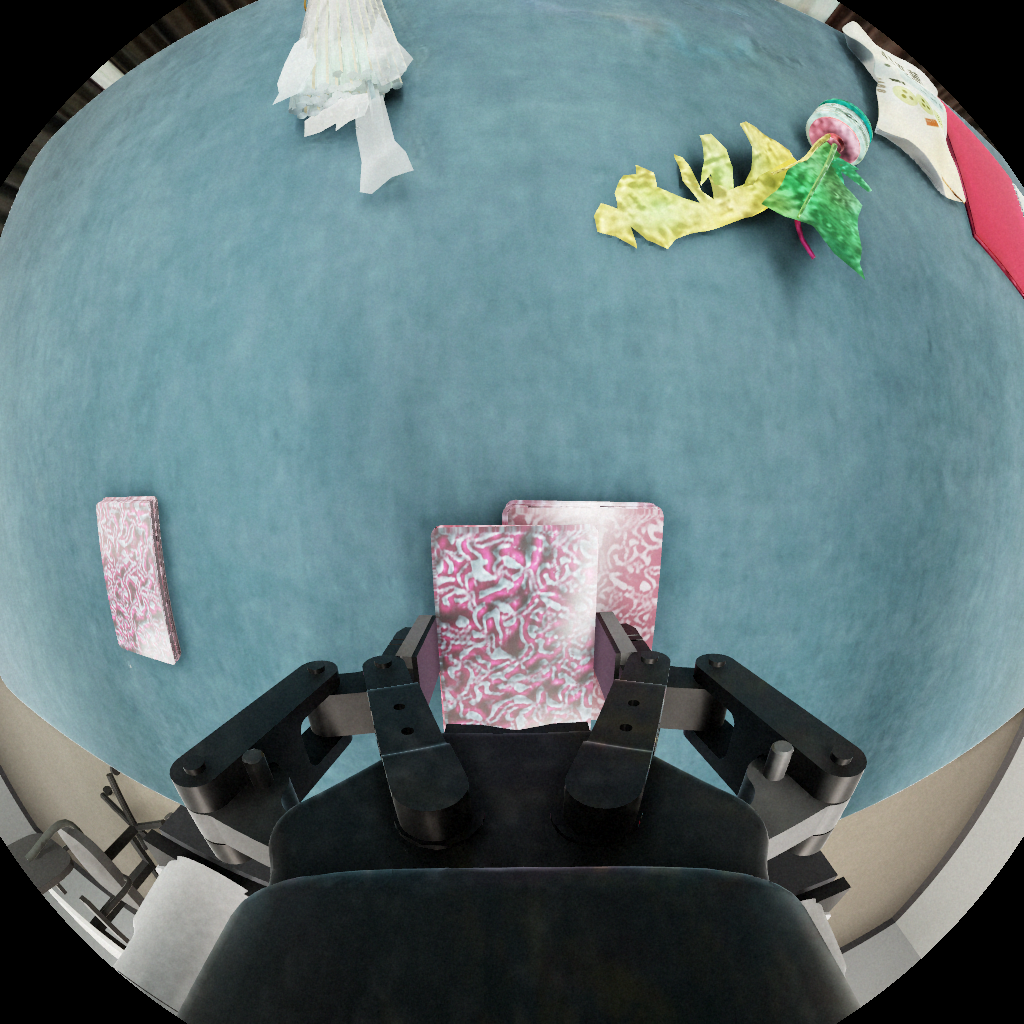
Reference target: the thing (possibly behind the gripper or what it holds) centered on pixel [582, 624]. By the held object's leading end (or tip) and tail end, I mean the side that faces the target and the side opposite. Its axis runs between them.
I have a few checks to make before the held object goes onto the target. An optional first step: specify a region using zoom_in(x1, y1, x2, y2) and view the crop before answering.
zoom_in(200, 450, 700, 950)
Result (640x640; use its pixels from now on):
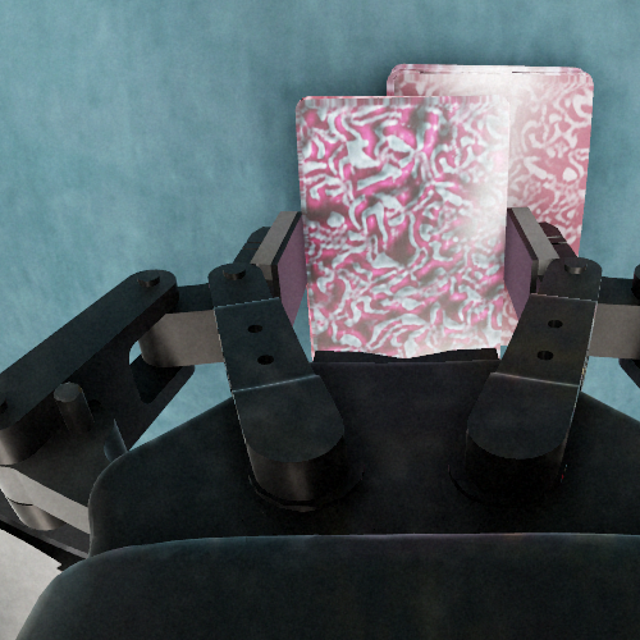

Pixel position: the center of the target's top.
(489, 223)

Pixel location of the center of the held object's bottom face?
(404, 250)

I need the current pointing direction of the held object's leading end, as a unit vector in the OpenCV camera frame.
[0.01, -0.09, 1.00]

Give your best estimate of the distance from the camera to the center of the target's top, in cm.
16.1 cm

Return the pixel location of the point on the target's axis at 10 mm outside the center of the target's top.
(494, 237)

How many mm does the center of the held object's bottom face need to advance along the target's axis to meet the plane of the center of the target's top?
5.2 mm

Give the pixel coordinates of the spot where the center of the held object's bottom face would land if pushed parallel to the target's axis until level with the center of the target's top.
(404, 243)

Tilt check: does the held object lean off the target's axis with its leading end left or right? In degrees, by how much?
Left, 1°

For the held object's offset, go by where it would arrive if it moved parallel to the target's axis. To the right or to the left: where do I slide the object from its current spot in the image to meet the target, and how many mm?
To the right, 25.8 mm

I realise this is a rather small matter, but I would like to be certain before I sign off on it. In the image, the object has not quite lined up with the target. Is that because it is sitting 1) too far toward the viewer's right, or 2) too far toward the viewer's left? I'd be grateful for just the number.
2

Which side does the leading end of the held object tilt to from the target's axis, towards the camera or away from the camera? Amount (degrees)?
Away, 2°

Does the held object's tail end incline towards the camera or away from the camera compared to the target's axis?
Towards

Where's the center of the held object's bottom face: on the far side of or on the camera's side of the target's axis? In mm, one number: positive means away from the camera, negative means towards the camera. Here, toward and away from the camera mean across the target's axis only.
1.5

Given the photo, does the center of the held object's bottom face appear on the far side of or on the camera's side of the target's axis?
Far side

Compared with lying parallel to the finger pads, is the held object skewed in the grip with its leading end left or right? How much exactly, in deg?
Hard to tell from this view: somewhere between 22° left and 8° right. I'd look again from closer, or from another side.

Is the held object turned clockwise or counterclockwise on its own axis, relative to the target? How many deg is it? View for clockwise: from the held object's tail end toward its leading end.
Counterclockwise, 1°

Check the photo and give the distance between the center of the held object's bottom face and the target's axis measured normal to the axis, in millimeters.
25.9 mm
